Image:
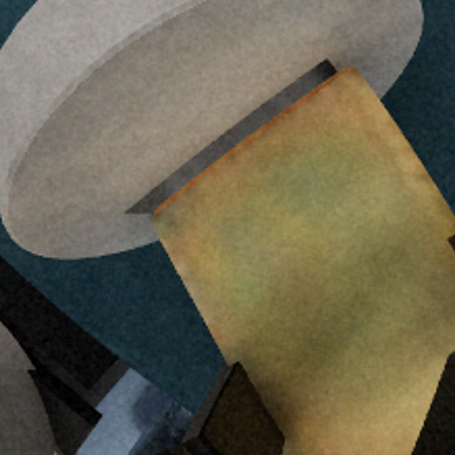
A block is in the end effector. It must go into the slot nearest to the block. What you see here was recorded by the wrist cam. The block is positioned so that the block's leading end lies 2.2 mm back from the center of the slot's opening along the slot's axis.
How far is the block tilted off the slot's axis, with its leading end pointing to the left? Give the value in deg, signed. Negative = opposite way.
1
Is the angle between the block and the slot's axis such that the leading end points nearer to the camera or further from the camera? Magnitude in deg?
Nearer, 1°
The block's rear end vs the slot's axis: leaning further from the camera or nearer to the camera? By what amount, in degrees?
Further, 1°
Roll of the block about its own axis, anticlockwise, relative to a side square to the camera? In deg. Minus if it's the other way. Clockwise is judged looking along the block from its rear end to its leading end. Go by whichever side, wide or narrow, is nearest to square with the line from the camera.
14
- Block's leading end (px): [251, 141]
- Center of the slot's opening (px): [230, 145]
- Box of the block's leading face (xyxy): [147, 60, 358, 208]
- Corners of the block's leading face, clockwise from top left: [147, 208], [347, 60], [358, 77], [176, 208]
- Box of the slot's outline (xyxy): [123, 58, 343, 213]
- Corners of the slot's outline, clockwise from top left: [123, 213], [326, 58], [343, 79], [160, 213]
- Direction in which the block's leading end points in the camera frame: [-0.52, -0.85, 0.12]
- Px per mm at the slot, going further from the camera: 1.3
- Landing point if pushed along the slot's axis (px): [247, 134]
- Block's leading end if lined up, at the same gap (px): [234, 151]
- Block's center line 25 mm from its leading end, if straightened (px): [298, 220]
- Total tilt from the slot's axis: 1°
